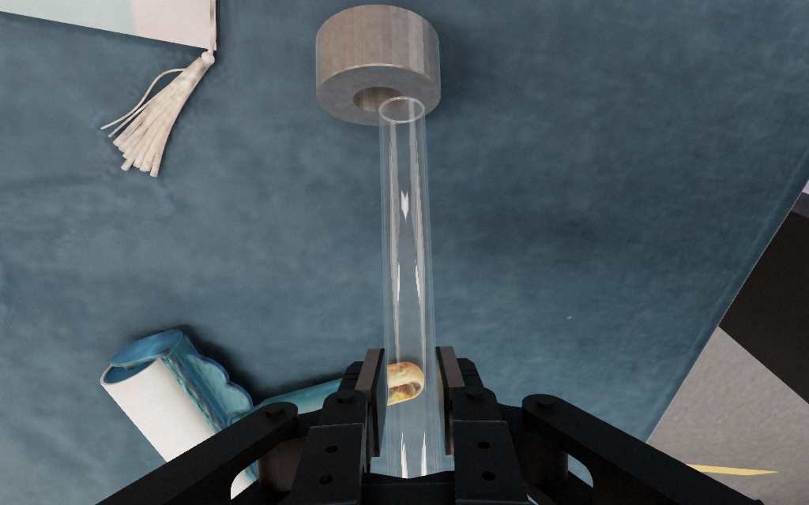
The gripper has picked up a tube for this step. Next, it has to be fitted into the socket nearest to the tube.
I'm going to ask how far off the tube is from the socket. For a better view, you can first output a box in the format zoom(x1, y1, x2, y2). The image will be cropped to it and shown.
zoom(260, 40, 530, 310)
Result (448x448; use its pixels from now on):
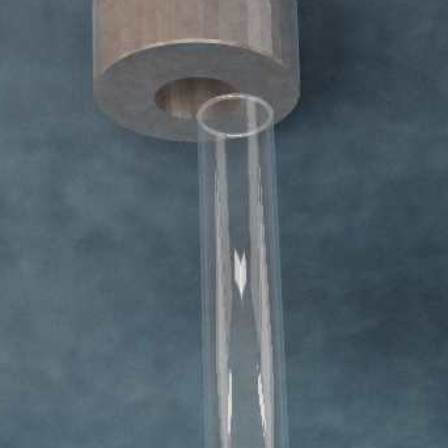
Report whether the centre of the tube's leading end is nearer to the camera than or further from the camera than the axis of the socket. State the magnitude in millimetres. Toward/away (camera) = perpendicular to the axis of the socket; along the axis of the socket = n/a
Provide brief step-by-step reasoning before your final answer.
Leading end at (235, 114), socket at (197, 99)
Gap along the axis ≈ 5.2 mm
Pushed straight in, it lands at (234, 95)
Its miss has a component of 3.4 px nearer to the camera
Scale that way ≈ 1.83 px/mm
Offset = 3.4 / 1.83 = 1.9 mm
Answer: Nearer, 1.9 mm
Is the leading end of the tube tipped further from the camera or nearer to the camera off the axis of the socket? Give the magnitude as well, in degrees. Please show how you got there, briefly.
Leading end at (235, 114)
50 mm back along its center line: (241, 297)
If it were straight, that would be at (241, 301)
The difference has a component of 3.5 px nearer to the camera
At about 0.72 px/mm, that's 3.5 / 0.72 = 4.9 mm
Its tail end leans asin(4.9 / 50) = 6° that way, so its leading end points further from the camera
Answer: Further, 6°
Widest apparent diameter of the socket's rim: 87 px
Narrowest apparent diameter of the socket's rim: 42 px
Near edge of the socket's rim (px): (196, 77)
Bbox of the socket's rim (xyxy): [154, 77, 241, 119]
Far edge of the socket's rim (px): (199, 119)
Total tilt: 6°
